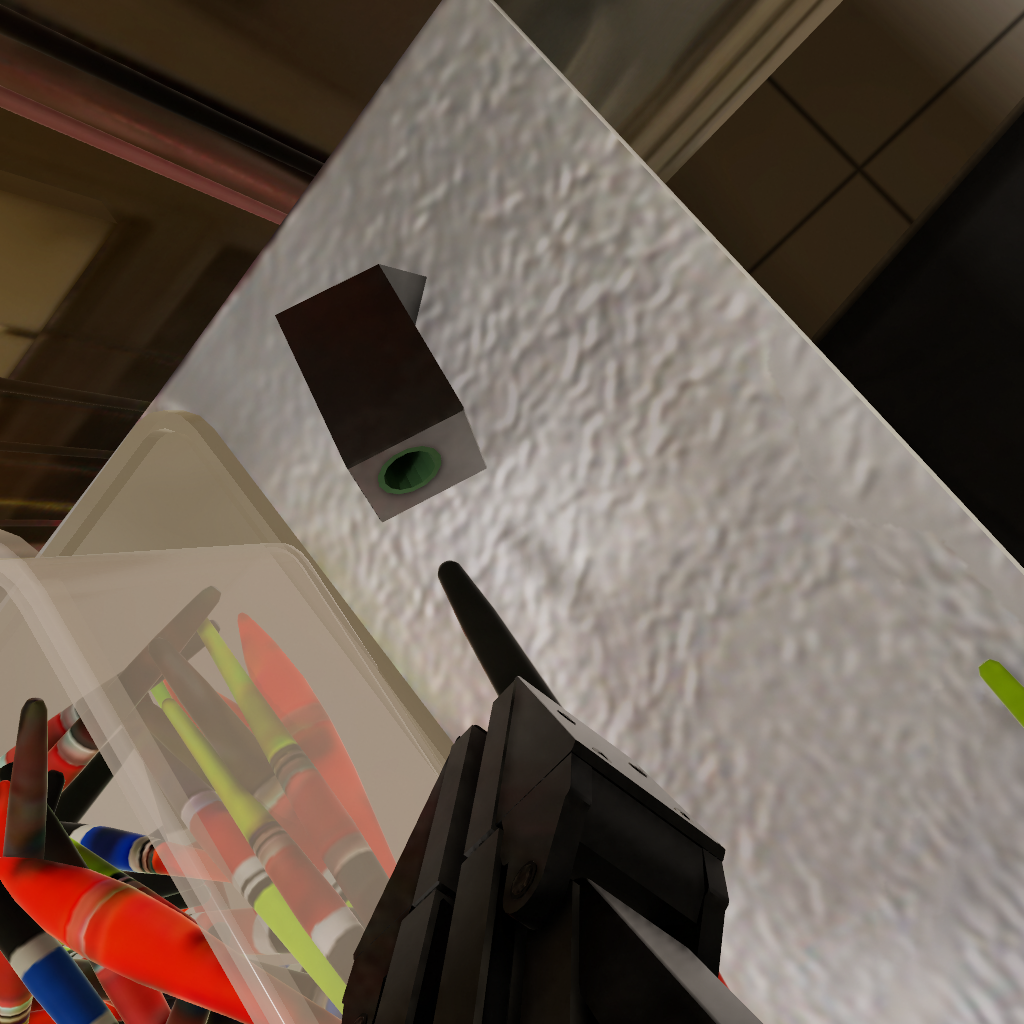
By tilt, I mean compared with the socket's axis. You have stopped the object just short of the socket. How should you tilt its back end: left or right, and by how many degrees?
Left, 4.0°
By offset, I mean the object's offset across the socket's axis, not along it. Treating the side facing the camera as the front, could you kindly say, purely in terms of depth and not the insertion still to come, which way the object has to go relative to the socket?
Toward the front
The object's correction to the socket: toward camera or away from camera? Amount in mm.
Toward camera, 20 mm.
